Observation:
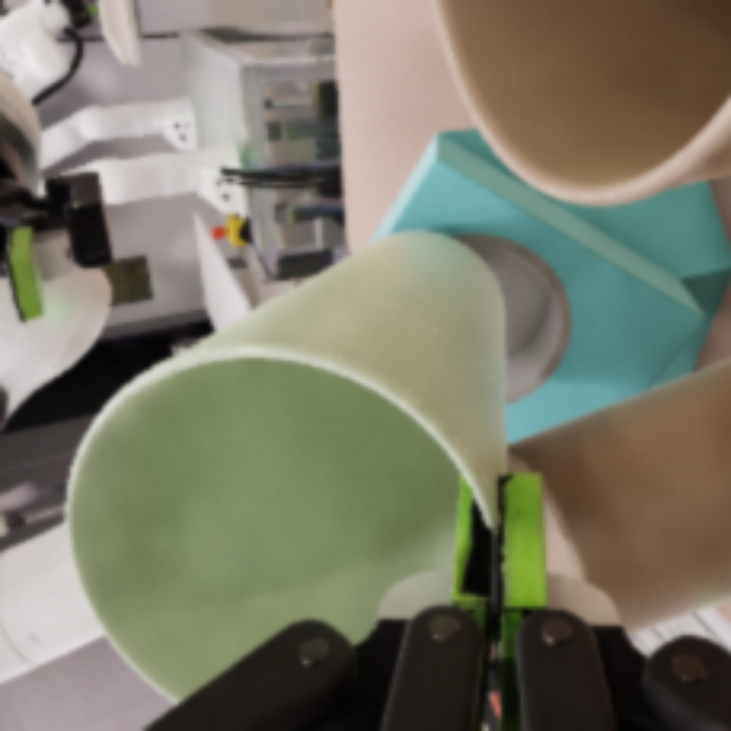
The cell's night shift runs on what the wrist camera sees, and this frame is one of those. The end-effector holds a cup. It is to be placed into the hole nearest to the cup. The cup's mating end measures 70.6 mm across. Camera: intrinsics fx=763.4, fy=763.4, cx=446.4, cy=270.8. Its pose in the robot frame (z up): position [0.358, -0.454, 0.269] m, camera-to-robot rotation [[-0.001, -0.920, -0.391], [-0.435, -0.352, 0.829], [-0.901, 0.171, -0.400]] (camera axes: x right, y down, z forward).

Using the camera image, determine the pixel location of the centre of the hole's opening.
[472, 327]
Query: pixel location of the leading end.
[420, 312]
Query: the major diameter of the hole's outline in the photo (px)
176
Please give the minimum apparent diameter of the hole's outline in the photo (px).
157
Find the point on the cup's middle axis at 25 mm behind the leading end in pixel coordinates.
[408, 333]
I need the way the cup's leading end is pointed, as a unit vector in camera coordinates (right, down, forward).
[0.14, -0.25, 0.96]
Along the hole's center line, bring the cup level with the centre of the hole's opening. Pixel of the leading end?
[421, 304]
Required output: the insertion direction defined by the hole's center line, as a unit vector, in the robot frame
[0.00, 0.90, -0.43]
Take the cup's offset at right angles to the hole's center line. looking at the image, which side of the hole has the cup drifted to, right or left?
left
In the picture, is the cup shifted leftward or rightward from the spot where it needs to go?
It's shifted leftward.
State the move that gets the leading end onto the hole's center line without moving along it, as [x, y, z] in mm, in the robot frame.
[-10.3, -9.0, -18.7]
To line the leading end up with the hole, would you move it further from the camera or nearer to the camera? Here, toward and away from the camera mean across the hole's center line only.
Further
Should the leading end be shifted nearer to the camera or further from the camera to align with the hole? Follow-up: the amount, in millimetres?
10.3 mm further
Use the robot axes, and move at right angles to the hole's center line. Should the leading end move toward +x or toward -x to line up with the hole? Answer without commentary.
-x
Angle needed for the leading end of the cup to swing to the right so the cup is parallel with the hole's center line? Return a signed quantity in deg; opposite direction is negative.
-8
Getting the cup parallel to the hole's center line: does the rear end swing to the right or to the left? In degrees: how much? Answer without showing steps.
8° right
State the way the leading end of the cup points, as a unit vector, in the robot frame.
[-0.14, 0.82, -0.55]
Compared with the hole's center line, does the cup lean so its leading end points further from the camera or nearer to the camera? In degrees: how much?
8° further
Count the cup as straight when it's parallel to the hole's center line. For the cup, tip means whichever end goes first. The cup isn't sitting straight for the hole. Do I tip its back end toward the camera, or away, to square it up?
Away
